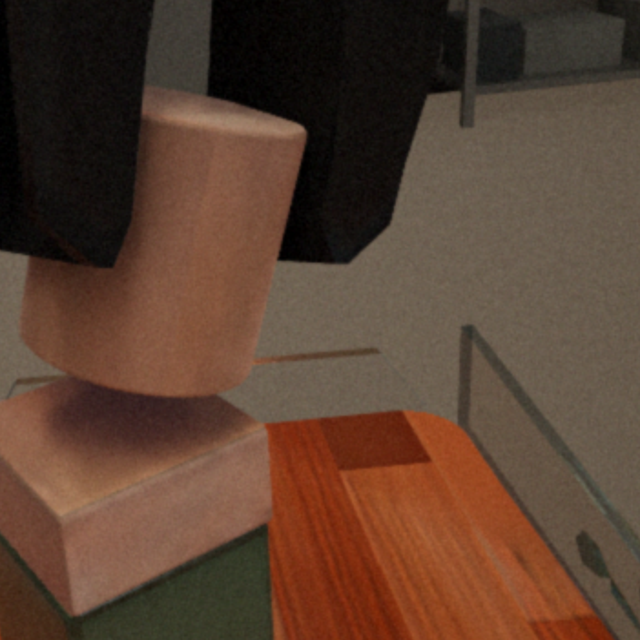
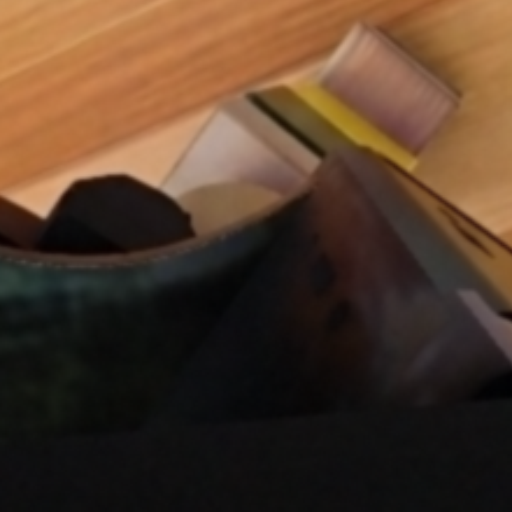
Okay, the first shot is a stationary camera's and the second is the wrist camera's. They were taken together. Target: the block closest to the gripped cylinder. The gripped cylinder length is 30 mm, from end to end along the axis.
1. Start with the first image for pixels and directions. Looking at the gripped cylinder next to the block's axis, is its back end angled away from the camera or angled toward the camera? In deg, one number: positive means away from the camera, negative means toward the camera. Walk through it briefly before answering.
If it were straight, the gripped cylinder would be seen about 64° from end-on
It's seen about 69° from end-on
Its back end leans 69 - 64 = 5° away from the camera, so its leading end points toward the camera
Final answer: 5
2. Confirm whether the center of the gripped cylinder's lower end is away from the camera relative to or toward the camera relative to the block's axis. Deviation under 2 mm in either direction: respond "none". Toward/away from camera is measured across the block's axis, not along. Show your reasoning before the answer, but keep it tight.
The first image: leading end at (134, 346), block at (107, 418)
The second image: leading end at (233, 270), block at (239, 231)
Let g be the gap along the axis, d the offset away from the first image's camera, and s the offset to the right in the first image
s ≈ 4.4 mm
In the first image it looks 8.4 mm out along the axis: 0.86 g + 0.5 d - 0.01 s = 8.4
In the second image it looks 4.3 mm out along the axis: 0.3 g - 0.93 d + 0.22 s = 4.3
Solving: g = 10.0 mm, d = -0.3 mm
Final answer: none
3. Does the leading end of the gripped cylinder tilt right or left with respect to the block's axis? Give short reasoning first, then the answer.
Leading end at (134, 346)
30 mm back along its center line: (181, 104)
If it were straight, that would be at (109, 105)
The difference has a component of 73.1 px right
At about 8.9 px/mm, that's 73.1 / 8.9 = 8.2 mm
Its back end leans asin(8.2 / 30) = 16° that way, so its leading end points left
Final answer: left
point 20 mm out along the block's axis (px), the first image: (90, 274)
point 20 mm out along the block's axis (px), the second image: (205, 256)
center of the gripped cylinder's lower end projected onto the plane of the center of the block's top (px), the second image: (248, 256)
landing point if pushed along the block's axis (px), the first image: (141, 416)
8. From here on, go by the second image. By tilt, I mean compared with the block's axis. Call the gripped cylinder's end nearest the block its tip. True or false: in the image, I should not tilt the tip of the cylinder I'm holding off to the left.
True
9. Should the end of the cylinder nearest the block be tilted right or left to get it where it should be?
right
